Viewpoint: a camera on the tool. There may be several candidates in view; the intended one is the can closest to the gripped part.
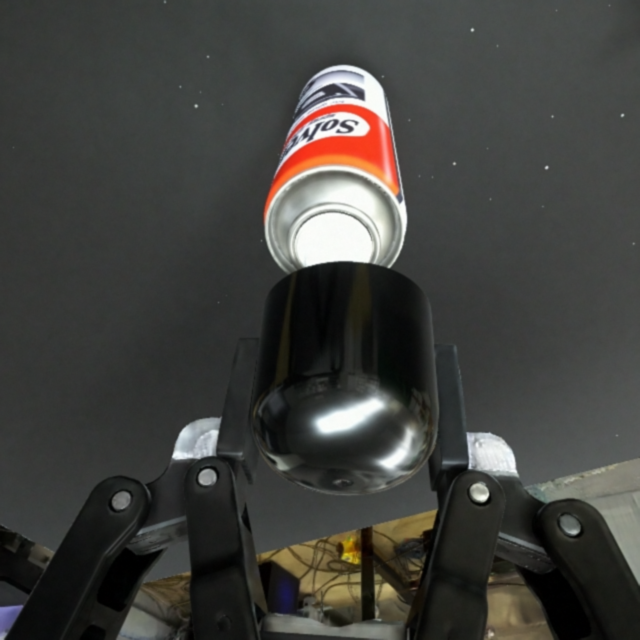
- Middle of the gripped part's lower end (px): [346, 318]

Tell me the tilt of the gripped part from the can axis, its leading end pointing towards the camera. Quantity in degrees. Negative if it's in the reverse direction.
+14
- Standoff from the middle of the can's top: 11.1 mm
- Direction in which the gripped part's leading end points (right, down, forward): [0.05, -0.80, 0.60]
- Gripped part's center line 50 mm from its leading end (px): [343, 473]

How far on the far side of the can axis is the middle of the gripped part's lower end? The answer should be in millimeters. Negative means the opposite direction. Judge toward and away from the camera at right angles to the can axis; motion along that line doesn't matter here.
+10.6

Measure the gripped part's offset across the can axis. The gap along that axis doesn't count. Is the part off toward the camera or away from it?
away
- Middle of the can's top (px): [331, 270]
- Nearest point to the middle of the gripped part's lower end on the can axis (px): [330, 290]
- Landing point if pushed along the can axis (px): [346, 297]
